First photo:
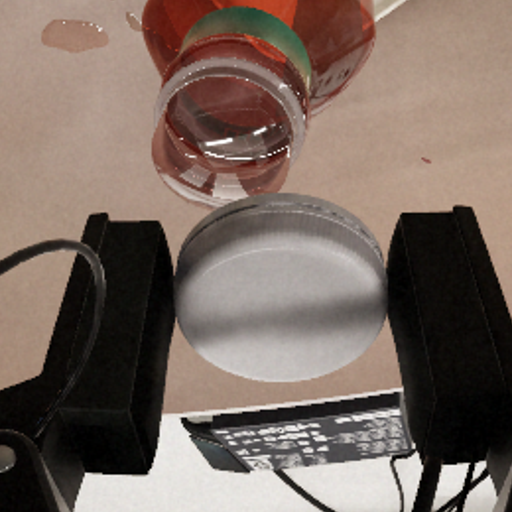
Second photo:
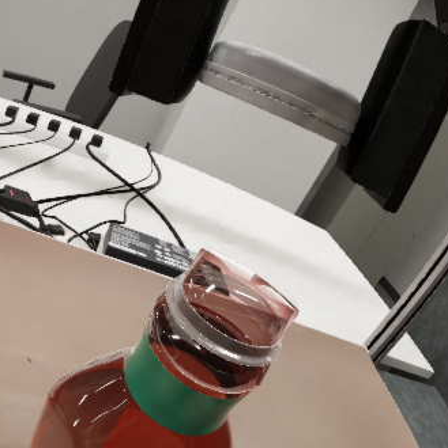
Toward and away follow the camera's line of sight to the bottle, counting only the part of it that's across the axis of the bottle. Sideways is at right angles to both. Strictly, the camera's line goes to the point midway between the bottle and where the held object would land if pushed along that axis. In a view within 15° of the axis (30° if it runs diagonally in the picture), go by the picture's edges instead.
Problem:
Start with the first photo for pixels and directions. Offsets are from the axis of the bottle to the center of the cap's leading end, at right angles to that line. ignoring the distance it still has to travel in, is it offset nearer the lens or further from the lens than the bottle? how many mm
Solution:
nearer the lens, 7.7 mm
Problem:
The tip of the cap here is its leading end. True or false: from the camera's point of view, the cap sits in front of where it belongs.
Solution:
True
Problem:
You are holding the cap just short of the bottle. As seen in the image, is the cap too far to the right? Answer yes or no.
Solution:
Yes
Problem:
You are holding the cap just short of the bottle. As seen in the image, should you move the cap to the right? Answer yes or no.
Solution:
No
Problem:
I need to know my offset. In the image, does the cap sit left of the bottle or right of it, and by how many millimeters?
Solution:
Right of it, 18.0 mm
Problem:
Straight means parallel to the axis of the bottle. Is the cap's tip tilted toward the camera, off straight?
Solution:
No.
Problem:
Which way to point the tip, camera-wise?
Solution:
Toward the camera.
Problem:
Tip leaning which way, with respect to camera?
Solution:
Away from the camera.
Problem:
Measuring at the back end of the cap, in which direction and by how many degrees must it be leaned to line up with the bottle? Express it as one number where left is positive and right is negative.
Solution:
+5°
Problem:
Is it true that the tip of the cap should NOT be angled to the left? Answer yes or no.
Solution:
yes
